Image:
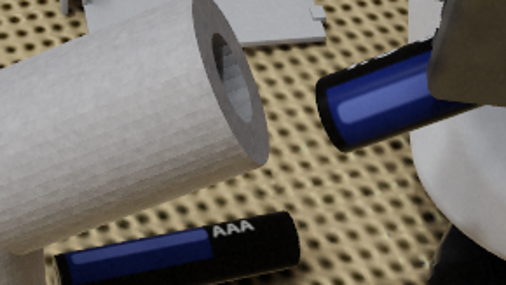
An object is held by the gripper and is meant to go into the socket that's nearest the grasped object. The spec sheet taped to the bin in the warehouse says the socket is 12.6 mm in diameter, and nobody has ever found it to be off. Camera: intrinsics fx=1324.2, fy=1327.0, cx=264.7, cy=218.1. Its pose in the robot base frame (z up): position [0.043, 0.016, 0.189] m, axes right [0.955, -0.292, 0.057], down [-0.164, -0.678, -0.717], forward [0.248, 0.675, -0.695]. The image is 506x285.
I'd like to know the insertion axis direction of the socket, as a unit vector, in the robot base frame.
[-0.86, 0.21, -0.46]
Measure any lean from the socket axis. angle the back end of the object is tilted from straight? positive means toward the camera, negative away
+9°
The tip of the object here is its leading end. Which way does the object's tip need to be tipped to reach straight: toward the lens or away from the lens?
Toward the lens, by 9°.
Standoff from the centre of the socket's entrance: 10 mm
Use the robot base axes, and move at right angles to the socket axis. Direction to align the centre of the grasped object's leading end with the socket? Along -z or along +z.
+z
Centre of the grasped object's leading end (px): (330, 117)
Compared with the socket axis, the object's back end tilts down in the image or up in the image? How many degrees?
0°
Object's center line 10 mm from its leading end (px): (399, 91)
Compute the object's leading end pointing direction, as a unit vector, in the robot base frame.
[-0.78, 0.32, -0.54]
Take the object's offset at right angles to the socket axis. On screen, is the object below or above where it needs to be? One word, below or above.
below
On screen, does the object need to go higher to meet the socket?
Yes
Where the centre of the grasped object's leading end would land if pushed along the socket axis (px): (257, 143)
